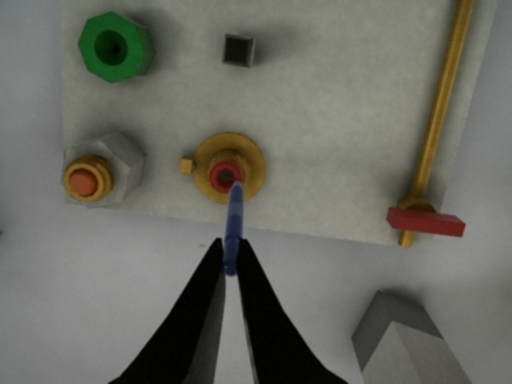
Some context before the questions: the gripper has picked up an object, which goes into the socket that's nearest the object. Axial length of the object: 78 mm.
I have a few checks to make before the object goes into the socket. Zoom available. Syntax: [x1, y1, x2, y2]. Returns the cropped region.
[170, 130, 270, 230]
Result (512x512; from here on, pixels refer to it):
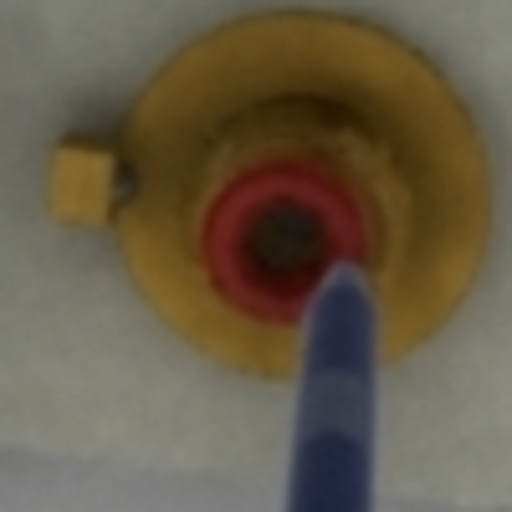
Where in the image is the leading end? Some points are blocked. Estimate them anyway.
[345, 274]
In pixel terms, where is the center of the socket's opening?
[283, 248]
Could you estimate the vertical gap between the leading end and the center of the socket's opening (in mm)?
1.4
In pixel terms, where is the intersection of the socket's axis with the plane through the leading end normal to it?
[282, 251]
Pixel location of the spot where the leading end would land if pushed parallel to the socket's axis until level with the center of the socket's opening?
[346, 271]
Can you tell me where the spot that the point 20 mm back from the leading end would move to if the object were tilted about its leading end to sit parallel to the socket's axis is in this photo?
[329, 331]
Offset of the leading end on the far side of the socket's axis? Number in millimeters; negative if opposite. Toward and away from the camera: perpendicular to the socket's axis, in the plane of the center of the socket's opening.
0.1
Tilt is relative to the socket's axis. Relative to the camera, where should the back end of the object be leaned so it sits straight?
Toward the camera
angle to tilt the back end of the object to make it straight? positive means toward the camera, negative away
+7.4°
